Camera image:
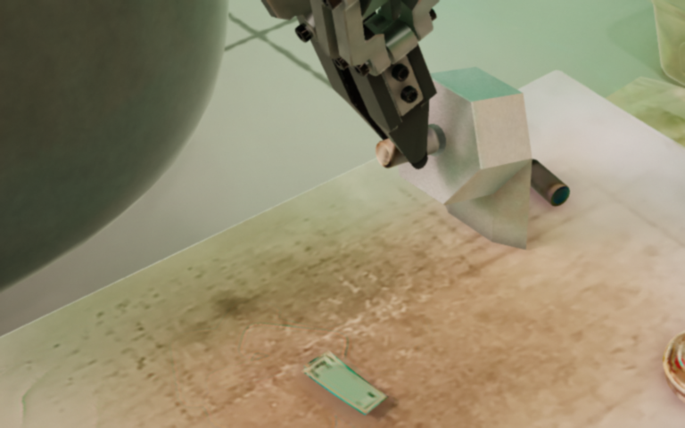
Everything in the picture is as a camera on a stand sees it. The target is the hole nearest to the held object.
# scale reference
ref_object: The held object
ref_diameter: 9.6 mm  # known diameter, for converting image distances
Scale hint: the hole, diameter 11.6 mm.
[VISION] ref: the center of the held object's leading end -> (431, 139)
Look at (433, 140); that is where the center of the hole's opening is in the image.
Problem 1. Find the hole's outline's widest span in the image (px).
33
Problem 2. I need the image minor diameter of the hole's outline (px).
24
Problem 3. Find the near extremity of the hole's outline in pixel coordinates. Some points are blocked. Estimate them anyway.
(445, 137)
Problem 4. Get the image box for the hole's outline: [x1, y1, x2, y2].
[422, 123, 446, 156]
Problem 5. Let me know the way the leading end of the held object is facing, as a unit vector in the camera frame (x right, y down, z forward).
[0.81, -0.28, 0.52]
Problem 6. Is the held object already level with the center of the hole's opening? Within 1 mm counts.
no
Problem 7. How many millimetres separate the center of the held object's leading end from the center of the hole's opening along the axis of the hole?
6.4 mm
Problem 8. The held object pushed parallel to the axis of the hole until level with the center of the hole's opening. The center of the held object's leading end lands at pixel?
(443, 137)
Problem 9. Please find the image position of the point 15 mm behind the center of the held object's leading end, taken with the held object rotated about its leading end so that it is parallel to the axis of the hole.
(400, 145)
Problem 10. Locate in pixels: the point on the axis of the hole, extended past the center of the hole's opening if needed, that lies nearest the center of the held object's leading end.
(421, 142)
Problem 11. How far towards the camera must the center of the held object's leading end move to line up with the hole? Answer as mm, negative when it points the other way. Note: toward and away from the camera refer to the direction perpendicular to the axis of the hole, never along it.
-4.9
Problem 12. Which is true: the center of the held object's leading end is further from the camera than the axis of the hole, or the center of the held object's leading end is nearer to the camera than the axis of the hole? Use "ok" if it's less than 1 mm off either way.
nearer
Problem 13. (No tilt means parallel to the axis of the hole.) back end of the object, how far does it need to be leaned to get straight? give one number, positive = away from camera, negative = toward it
-10°
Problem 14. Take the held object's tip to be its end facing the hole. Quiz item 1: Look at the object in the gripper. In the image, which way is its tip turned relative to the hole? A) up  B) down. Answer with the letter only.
A
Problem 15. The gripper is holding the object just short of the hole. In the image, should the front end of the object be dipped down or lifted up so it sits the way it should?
down
